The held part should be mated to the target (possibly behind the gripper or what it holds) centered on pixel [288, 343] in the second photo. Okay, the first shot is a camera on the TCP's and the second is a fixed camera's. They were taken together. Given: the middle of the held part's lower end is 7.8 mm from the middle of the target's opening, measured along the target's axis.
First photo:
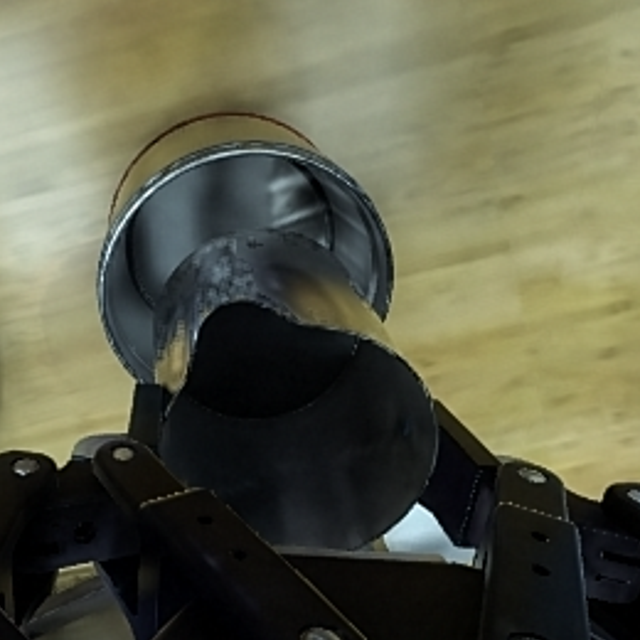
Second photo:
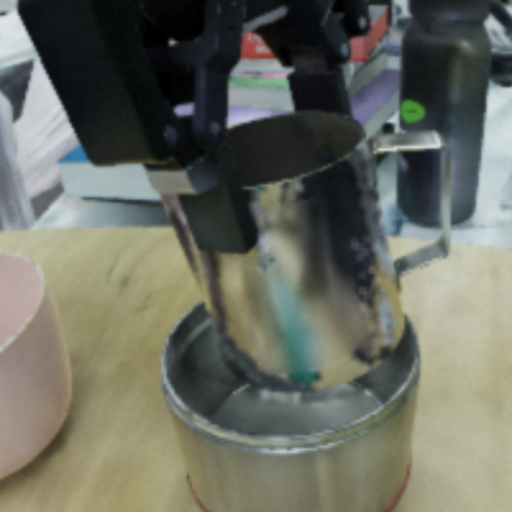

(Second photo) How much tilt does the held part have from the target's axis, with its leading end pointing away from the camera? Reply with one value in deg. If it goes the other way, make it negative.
-1
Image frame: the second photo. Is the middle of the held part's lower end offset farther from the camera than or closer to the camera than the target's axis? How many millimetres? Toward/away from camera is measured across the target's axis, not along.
closer, 1 mm
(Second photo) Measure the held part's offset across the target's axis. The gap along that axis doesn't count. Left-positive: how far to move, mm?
10 mm
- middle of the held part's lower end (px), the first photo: (257, 331)
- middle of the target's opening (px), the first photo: (246, 300)
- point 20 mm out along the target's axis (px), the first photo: (253, 325)
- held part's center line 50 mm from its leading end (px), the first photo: (275, 390)
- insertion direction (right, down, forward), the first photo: [-0.02, -0.50, 0.87]
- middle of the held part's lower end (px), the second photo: (311, 329)
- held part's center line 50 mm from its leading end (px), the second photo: (287, 229)
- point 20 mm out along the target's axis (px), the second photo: (285, 307)
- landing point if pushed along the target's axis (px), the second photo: (311, 343)
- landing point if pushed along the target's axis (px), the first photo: (254, 321)
